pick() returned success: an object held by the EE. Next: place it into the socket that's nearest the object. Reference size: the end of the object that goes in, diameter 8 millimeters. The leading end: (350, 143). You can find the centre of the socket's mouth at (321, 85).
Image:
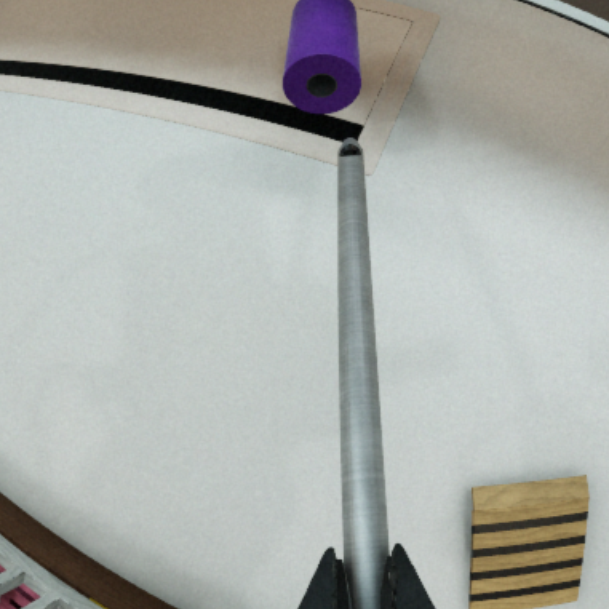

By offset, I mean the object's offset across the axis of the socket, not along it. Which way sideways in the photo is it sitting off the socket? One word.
right
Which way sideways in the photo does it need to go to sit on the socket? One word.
left
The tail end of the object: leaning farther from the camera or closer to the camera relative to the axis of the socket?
Closer
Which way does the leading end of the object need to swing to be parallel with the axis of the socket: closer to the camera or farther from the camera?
Closer
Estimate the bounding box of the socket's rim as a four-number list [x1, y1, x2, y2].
[307, 74, 336, 96]
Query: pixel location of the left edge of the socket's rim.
(307, 85)
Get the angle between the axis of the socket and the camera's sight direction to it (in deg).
36
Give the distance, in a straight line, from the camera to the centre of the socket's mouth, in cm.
18.3 cm
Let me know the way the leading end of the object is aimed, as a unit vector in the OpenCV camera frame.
[-0.05, -0.82, 0.57]
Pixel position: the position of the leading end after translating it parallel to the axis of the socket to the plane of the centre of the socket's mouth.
(347, 81)
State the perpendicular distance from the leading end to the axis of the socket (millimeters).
10
